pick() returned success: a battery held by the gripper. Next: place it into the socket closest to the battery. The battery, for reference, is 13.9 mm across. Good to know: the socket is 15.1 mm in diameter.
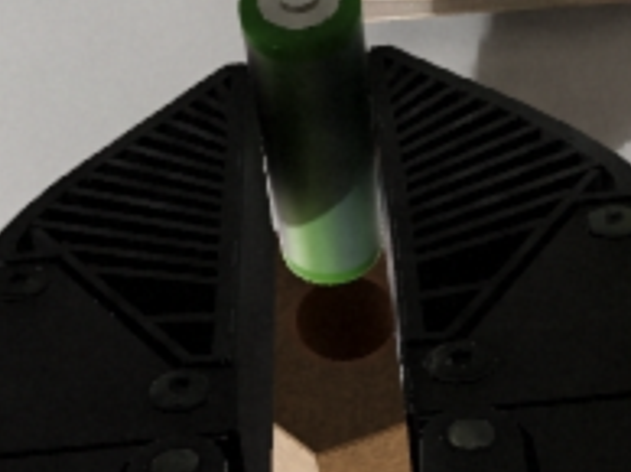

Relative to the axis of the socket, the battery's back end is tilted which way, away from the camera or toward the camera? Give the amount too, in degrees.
1.6° toward
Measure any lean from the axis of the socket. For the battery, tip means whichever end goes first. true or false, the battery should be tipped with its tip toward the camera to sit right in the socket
true
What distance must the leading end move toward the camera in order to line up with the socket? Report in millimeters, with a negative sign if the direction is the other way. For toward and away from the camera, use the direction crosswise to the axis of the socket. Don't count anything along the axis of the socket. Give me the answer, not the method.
-5.3
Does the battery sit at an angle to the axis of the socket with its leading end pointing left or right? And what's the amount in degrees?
1.3° left
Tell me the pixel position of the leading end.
(332, 245)
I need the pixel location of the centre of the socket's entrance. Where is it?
(345, 317)
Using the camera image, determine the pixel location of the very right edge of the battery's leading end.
(383, 236)
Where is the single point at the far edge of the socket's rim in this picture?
(338, 277)
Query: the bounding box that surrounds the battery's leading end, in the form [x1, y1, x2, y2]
[281, 203, 383, 288]
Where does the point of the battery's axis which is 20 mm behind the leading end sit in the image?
(320, 155)
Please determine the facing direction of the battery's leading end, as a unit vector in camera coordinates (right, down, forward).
[0.10, 0.62, 0.78]
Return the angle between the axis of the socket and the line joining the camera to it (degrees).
33.5
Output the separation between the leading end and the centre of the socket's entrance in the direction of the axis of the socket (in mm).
26.1
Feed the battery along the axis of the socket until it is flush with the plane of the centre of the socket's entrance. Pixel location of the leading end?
(350, 347)
